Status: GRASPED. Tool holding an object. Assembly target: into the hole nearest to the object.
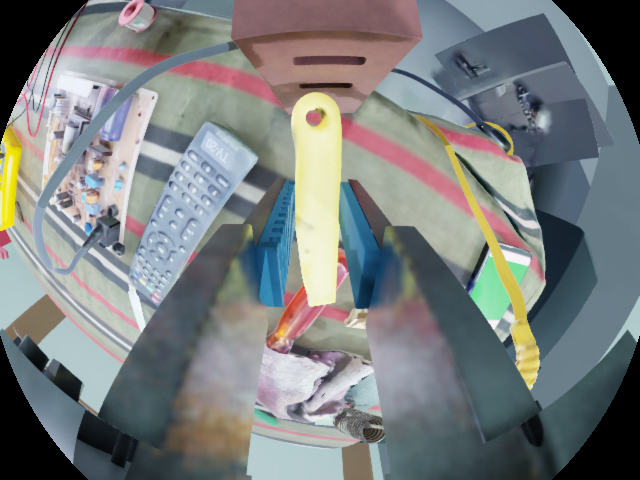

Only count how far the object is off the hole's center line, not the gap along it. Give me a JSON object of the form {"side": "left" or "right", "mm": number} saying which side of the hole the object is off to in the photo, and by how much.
{"side": "left", "mm": 3.6}
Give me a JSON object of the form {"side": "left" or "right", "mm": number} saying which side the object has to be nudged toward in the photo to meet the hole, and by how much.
{"side": "right", "mm": 3.6}
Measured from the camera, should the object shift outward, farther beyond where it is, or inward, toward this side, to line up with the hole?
Outward
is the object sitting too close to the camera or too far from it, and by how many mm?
too close to the camera, 8.1 mm
